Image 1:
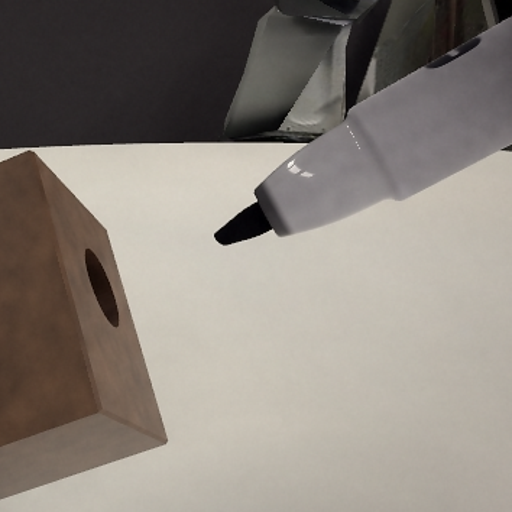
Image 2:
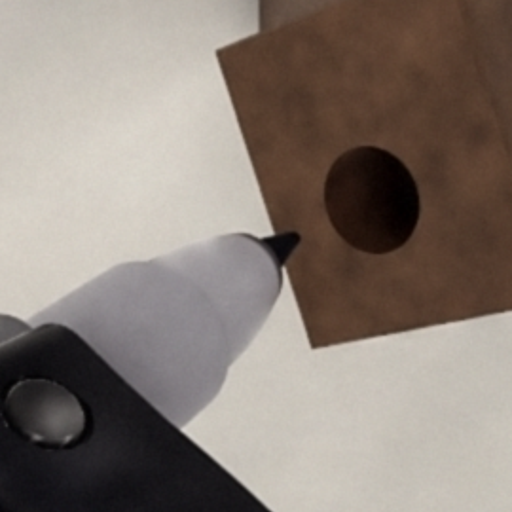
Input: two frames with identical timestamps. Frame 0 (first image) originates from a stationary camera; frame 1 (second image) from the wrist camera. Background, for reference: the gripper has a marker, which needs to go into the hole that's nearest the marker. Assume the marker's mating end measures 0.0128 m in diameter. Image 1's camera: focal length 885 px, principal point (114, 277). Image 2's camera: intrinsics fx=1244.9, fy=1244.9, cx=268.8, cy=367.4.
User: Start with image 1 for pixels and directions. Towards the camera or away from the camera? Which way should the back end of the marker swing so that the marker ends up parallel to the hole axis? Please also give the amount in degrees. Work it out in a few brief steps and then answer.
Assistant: If it were straight, the marker would be seen about 86° from end-on
It's seen about 84° from end-on
Its back end leans 86 - 84 = 2° towards the camera, so its leading end points away from the camera
Final answer: away, 2 degrees
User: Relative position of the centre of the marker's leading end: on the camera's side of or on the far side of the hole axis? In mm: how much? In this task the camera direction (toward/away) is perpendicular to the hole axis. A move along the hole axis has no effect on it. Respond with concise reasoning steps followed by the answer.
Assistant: Image 1: leading end at (217, 240), hole at (102, 287)
Image 2: leading end at (284, 242), hole at (370, 200)
Let g be the gap along the axis, d the offset away from image 1's camera, and s the offset downward in image 1
s ≈ -0.5 mm
In image 1 it looks 19.8 mm out along the axis: 0.98 g + 0.21 d = 19.8
In image 2 it looks 10.8 mm out along the axis: 0.54 g + 0.81 d + 0.22 s = 10.8
Solving: g = 20.2 mm, d = 0.0 mm
Final answer: 0.0 mm
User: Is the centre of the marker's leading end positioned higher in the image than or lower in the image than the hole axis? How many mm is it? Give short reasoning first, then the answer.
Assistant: Leading end at (217, 240), hole at (102, 287)
Gap along the axis ≈ 20.3 mm
Pushed straight in, it lands at (101, 285)
Its miss has a component of 3.1 px up in the image
Scale that way ≈ 6.11 px/mm
Offset = 3.1 / 6.11 = 0.5 mm
Final answer: higher, 0.5 mm
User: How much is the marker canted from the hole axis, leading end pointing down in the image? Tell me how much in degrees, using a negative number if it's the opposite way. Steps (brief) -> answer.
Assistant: Leading end at (217, 240)
30 mm back along its center line: (391, 145)
If it were straight, that would be at (402, 170)
The difference has a component of 27.0 px up in the image
At about 6.58 px/mm, that's 27.0 / 6.58 = 4.1 mm
Its back end leans asin(4.1 / 30) = 8° that way, so its leading end points down in the image
Final answer: 8
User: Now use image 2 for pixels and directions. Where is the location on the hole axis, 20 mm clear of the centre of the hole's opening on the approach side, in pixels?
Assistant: (283, 239)
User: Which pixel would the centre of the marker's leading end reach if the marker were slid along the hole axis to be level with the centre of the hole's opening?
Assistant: (373, 203)
